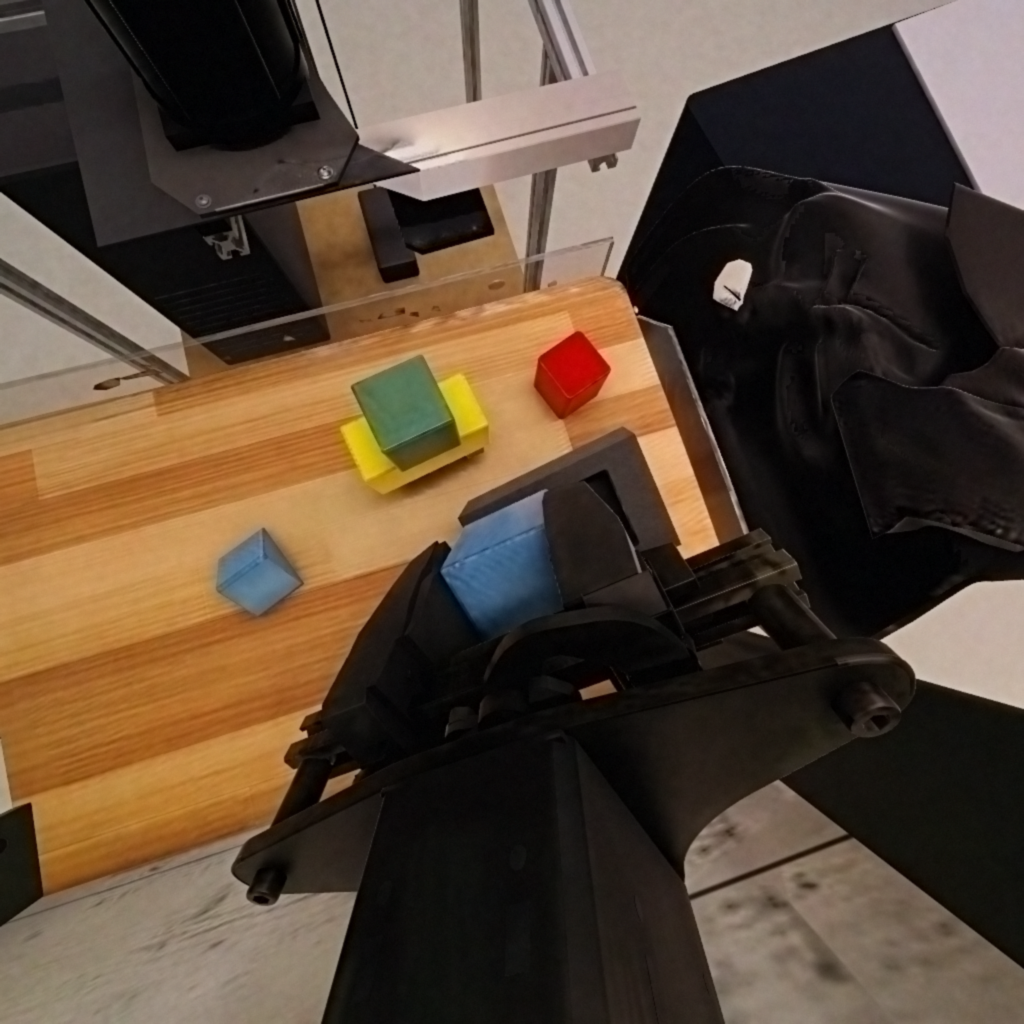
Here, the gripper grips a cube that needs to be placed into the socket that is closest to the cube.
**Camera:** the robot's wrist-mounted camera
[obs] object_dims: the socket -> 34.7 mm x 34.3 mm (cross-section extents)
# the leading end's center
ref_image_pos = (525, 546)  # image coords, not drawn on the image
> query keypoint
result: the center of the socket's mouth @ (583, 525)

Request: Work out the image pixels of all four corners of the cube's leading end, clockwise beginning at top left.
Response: (462, 525), (548, 486), (587, 567), (504, 599)
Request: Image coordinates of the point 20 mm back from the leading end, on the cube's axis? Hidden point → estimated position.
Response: (520, 577)
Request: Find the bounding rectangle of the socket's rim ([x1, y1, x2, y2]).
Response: [524, 468, 640, 577]
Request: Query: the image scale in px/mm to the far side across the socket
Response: 2.4
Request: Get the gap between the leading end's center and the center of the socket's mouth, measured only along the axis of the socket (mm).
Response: 36.7
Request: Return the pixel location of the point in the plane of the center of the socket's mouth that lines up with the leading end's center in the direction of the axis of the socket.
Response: (529, 510)
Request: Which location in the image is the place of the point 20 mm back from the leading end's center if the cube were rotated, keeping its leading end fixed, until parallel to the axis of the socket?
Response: (521, 575)
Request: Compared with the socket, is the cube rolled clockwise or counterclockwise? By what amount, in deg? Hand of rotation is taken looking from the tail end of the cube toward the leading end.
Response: 1 degree clockwise
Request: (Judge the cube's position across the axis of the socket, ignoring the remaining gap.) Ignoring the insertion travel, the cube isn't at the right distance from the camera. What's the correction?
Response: Move it farther from the camera.
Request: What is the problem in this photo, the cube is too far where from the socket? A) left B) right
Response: A
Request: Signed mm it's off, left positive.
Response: 20.6 mm
